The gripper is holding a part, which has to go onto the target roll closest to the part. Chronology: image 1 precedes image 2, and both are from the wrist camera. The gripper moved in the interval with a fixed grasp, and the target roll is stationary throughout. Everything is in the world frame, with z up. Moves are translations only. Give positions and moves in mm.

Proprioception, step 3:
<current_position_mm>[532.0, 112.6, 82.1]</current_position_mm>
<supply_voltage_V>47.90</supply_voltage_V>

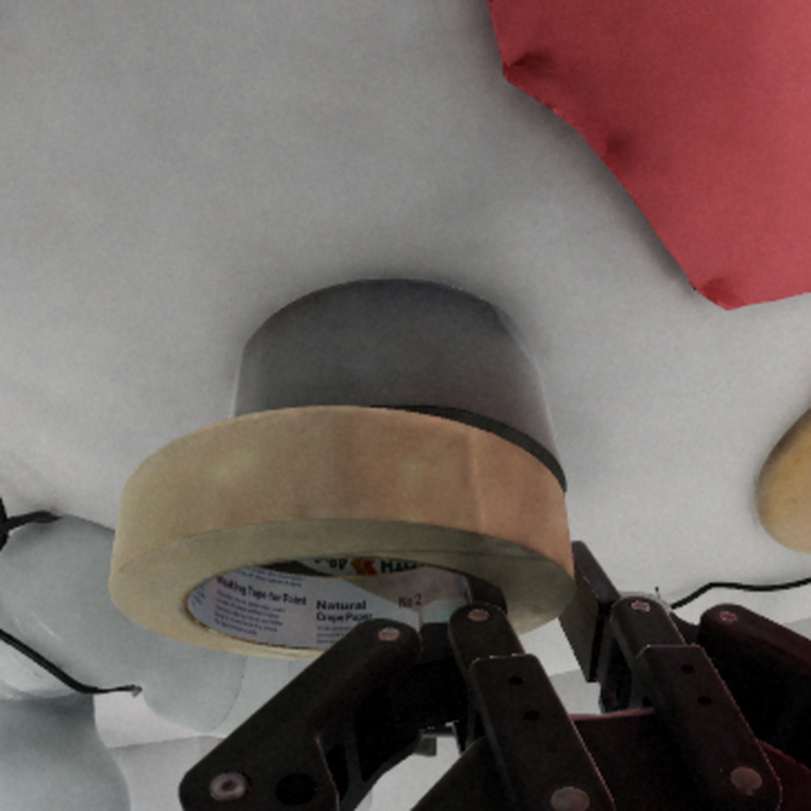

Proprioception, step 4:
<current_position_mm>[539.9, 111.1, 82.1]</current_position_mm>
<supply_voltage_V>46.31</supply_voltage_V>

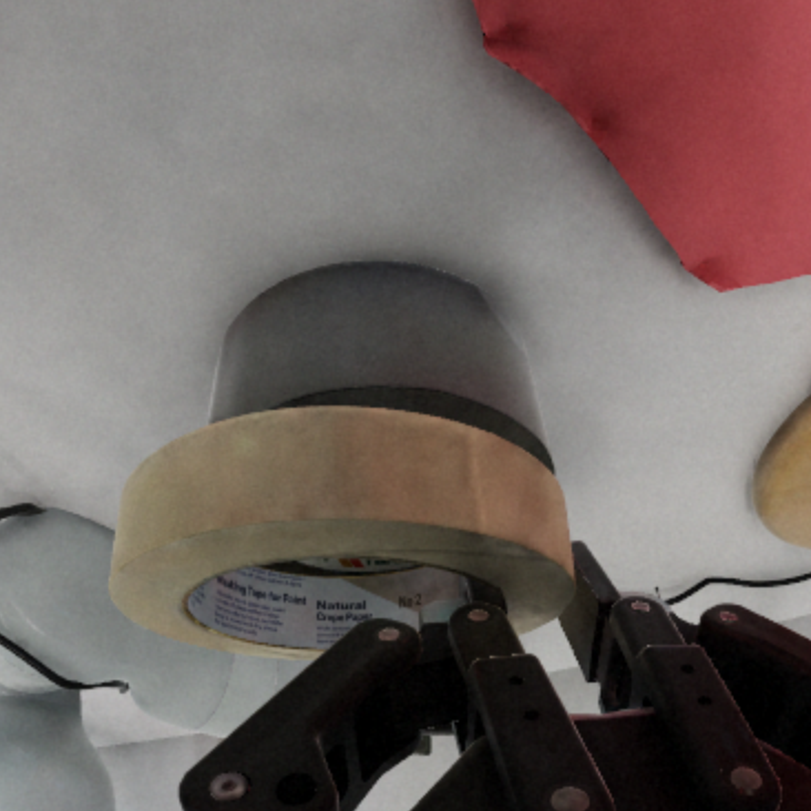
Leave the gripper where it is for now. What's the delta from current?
[0.0, 0.0, 0.0]

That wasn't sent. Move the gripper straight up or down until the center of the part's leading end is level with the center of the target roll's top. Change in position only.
[0.0, 0.0, -10.0]

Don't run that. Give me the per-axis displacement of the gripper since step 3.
[7.9, -1.5, 0.0]
